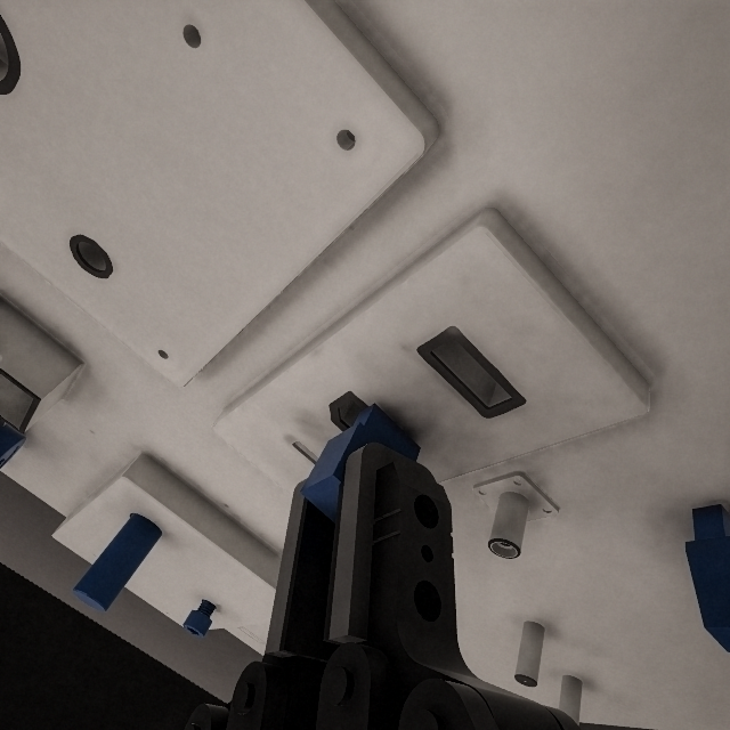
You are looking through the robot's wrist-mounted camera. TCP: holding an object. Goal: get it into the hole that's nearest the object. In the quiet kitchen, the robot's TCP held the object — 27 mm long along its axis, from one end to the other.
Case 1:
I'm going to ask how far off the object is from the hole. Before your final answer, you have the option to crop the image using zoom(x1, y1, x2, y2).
zoom(310, 300, 510, 500)
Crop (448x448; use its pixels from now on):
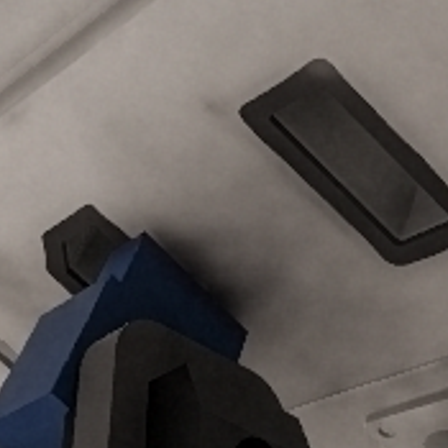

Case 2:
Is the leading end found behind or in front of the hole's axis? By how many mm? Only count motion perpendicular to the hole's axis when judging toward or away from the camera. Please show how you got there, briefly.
Leading end at [174, 295], hole at [123, 288]
Gap along the axis ≈ 2.7 mm
Pushed straight in, it lands at [182, 278]
Its miss has a component of 35.2 px toward the viewer
Scale that way ≈ 5.28 px/mm
Offset = 35.2 / 5.28 = 6.7 mm
=> 6.7 mm in front

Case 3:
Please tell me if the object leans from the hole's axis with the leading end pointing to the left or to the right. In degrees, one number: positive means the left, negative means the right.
1

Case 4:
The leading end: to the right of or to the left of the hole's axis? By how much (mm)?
5.6 mm right

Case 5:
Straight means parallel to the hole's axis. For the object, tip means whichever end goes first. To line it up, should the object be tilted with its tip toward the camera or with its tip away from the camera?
Tilt it 7° with its tip toward the camera.
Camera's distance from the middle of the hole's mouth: 14.0 cm
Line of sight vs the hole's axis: 54 degrees
